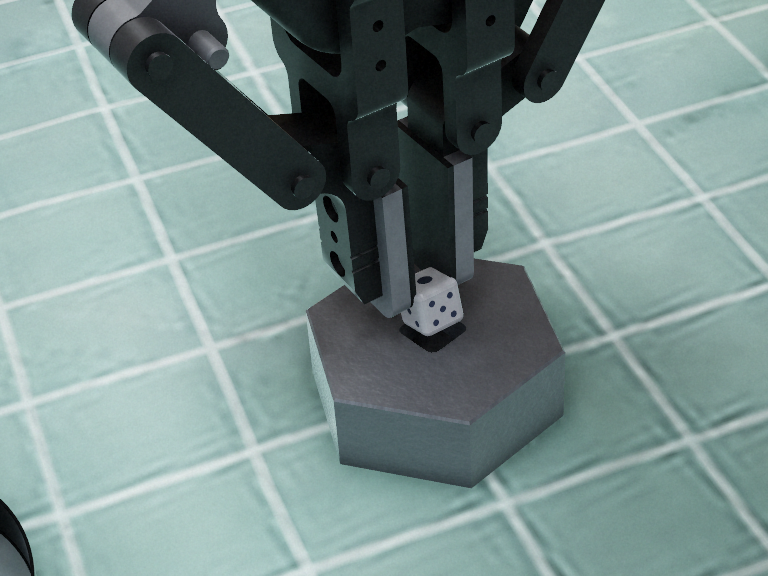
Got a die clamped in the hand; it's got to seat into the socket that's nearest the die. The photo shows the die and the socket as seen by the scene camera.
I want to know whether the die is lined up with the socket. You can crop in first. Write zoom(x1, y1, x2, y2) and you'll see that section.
zoom(370, 240, 490, 360)
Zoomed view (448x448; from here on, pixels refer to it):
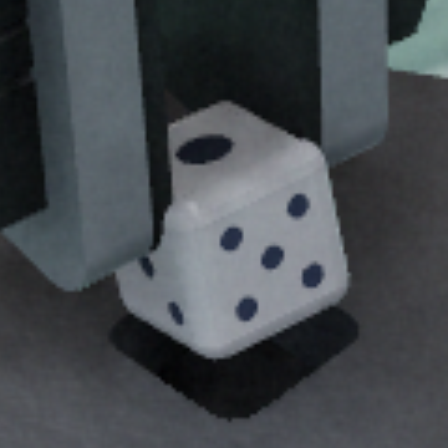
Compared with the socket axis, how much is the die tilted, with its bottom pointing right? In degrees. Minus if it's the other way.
8
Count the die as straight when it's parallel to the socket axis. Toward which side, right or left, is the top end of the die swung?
left
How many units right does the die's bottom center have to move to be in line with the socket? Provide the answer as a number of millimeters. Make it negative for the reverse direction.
-0.4
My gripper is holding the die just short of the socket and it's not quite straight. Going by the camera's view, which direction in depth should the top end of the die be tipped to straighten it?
Toward the camera
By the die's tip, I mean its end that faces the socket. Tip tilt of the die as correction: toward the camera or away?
As correction, the tip should be tilted 14° away from the camera.
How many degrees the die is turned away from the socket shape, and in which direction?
10° clockwise
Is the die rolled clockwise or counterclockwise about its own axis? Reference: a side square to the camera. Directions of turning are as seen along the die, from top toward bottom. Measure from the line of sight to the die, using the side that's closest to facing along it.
Counterclockwise
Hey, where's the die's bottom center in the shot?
[238, 307]
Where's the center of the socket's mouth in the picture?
[234, 332]
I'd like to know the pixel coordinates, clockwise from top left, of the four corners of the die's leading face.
[116, 315], [262, 243], [363, 299], [214, 374]
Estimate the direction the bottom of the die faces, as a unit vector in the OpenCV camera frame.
[0.20, 0.87, 0.46]
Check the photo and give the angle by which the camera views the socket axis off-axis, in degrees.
47°
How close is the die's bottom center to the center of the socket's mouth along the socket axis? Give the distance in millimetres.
2.1 mm
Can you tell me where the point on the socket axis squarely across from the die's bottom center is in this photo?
[233, 308]
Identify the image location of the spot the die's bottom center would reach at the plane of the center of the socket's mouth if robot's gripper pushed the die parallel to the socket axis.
[240, 332]
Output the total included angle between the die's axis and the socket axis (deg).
16°
